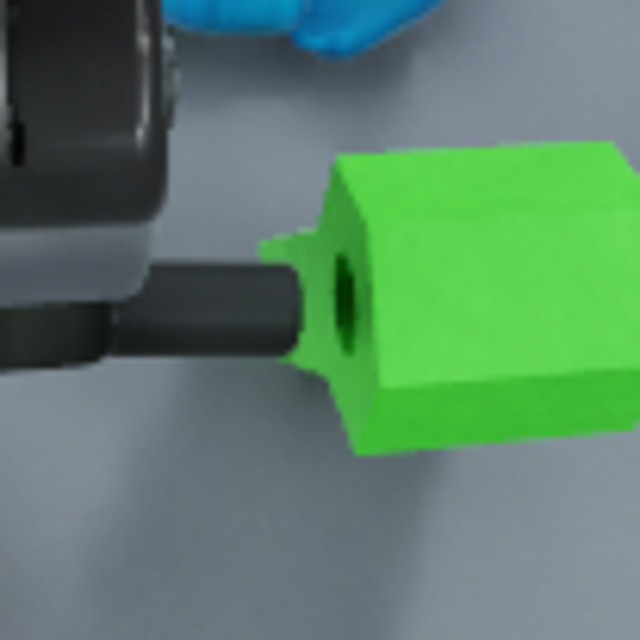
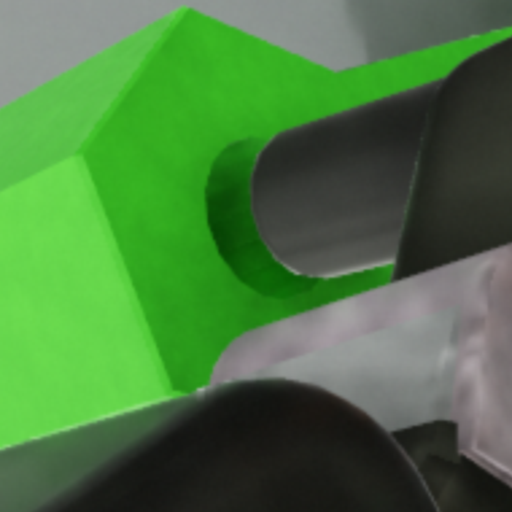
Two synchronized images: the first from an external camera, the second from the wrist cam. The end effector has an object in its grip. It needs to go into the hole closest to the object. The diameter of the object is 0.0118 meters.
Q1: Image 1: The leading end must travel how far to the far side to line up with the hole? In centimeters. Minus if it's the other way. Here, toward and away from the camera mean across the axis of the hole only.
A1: 0.42
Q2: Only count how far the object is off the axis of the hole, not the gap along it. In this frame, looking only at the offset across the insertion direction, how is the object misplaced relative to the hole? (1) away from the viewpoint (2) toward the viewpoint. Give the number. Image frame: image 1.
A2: 2
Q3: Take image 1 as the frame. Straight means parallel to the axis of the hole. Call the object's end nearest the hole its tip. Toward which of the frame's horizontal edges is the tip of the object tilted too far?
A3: Toward the bottom edge
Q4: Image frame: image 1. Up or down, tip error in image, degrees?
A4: Down 4°
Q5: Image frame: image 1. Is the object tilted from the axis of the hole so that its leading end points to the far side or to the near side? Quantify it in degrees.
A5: Far side, 1°
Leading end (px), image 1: [297, 308]
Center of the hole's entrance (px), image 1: [344, 304]
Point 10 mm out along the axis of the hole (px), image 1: [267, 310]
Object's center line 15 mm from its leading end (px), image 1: [176, 308]
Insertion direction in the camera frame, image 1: [0.98, -0.05, 0.19]
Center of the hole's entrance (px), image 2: [270, 216]
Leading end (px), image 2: [295, 206]
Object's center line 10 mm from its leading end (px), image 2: [389, 179]
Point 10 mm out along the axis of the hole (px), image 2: [355, 182]
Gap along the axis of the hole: 0.69 cm
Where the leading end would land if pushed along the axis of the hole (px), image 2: [236, 230]
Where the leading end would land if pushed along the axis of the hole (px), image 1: [351, 305]
